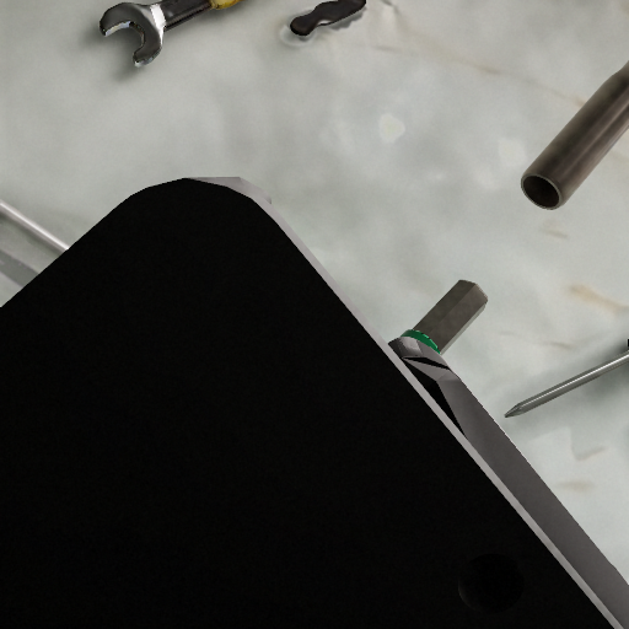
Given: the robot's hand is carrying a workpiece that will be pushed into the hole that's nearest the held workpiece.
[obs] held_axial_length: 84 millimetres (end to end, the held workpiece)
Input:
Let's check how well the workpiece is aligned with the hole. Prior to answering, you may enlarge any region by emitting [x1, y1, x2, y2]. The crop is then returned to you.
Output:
[350, 130, 600, 380]
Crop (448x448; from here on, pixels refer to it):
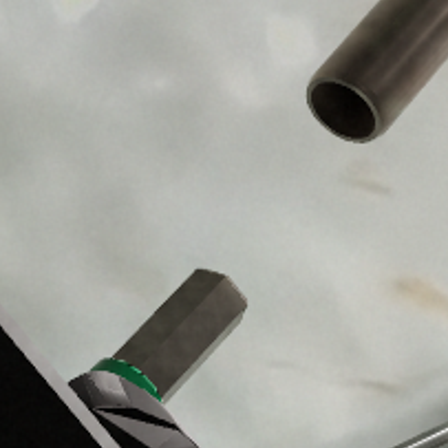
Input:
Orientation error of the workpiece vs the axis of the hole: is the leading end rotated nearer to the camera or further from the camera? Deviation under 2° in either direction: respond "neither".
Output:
Further
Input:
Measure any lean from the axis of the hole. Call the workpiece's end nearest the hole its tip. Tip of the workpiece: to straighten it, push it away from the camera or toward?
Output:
Toward
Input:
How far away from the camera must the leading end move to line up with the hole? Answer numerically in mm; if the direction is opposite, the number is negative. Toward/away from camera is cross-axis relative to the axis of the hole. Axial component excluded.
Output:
-1.6
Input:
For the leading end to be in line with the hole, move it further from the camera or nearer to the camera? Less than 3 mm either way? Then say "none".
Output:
none
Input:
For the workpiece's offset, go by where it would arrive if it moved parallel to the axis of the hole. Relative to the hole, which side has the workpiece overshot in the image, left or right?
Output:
Right
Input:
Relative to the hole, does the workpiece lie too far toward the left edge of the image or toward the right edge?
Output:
It lies too far toward the right edge.
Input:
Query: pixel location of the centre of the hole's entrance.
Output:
(342, 110)
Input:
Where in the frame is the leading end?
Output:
(222, 291)
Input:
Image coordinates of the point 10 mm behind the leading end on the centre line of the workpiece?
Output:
(174, 342)
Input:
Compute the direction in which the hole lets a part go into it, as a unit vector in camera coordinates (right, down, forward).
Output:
[0.65, -0.70, 0.29]
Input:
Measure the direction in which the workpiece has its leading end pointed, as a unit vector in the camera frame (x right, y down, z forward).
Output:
[0.67, -0.64, 0.36]
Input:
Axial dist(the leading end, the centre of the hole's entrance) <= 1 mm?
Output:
No
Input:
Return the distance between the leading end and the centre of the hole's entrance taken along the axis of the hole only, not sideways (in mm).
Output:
31.1
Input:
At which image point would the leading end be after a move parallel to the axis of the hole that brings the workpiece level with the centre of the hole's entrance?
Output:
(358, 132)
